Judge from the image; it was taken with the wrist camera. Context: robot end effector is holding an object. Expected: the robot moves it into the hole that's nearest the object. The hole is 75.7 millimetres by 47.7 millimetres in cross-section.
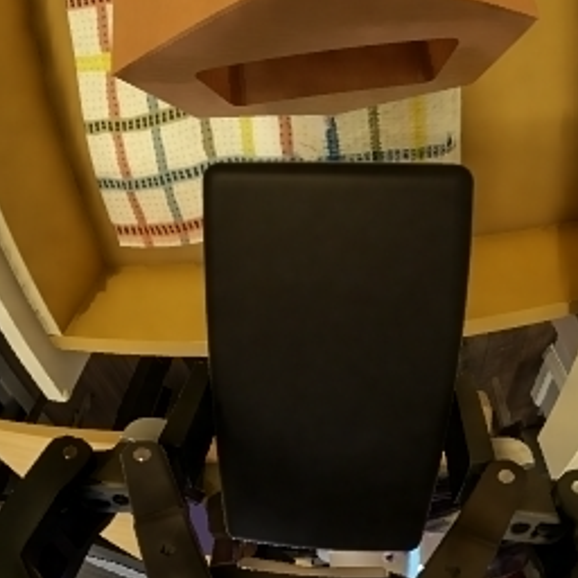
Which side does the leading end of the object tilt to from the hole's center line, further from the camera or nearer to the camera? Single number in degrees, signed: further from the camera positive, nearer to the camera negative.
-5

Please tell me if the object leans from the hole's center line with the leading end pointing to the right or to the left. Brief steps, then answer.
Leading end at x=339, y=161
50 mm back along its center line: x=336, y=315
If it were straight, that would be at x=355, y=319
The difference has a component of 19.1 px to the left
At about 3.11 px/mm, that's 19.1 / 3.11 = 6.1 mm
Its tail end leans asin(6.1 / 50) = 7° that way, so its leading end points to the right
Final answer: Right

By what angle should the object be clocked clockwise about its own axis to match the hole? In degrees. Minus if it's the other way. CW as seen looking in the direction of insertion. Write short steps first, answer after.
Across its leading end, its midline runs from x=227, y=161 to x=453, y=162
Matched to the hole, that would run from x=226, y=161 to x=453, y=162
So it's rolled about 1° anticlockwise
Final answer: 1

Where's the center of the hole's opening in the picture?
x=329, y=75

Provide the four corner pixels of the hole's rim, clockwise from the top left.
x=189, y=72, x=463, y=36, x=432, y=82, x=234, y=107

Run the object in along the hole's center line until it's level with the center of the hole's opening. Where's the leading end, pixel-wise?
x=328, y=76
